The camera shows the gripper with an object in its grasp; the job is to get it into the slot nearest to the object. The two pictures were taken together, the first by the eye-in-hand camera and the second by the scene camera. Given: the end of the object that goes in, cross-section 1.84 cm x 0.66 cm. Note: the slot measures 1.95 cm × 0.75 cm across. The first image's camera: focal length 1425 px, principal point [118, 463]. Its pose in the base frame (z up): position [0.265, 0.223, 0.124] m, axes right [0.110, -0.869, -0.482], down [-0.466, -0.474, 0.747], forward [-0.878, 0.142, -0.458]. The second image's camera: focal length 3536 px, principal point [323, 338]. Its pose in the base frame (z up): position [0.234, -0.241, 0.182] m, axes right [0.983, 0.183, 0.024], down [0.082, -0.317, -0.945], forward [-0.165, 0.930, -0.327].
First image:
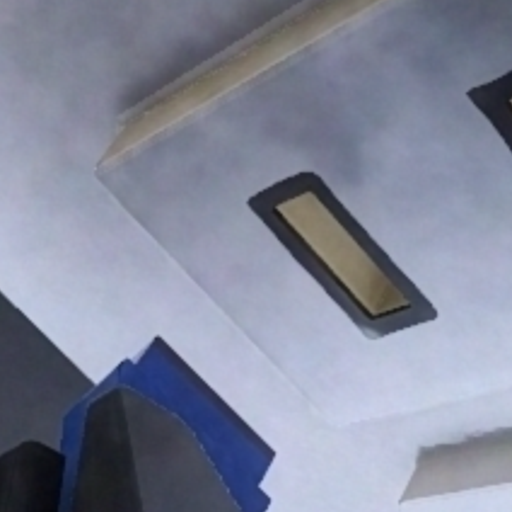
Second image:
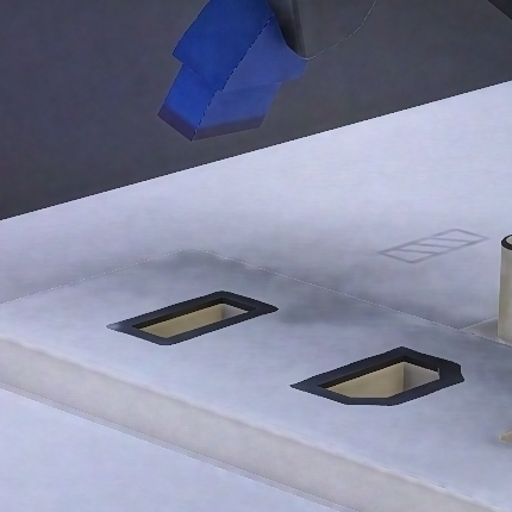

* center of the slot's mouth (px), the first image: [341, 258]
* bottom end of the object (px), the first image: [198, 410]
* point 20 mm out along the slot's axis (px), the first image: [268, 379]
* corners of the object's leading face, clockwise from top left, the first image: [120, 368], [158, 334], [277, 453], [237, 484]
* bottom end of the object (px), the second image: [208, 121]
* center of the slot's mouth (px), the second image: [194, 317]
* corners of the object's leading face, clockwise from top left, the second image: [156, 115], [226, 102], [259, 127], [190, 141]
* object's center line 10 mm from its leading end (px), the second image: [238, 63]
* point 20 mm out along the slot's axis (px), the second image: [196, 185]
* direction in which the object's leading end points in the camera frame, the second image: [-0.43, 0.80, 0.41]
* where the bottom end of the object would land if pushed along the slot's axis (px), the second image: [206, 307]
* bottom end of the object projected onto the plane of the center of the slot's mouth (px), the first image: [306, 236]

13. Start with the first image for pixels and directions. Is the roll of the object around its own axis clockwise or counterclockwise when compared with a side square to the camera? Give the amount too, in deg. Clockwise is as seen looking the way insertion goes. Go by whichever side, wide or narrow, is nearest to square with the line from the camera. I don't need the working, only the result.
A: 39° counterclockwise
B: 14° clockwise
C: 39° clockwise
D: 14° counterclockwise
B

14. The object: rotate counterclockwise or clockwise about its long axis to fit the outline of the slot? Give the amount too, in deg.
10° clockwise

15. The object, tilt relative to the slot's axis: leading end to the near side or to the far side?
far side

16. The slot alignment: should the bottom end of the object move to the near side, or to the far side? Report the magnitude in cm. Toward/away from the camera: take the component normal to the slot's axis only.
0.0 cm

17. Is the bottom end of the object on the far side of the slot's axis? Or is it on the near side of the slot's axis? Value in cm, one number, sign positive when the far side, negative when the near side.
0.0
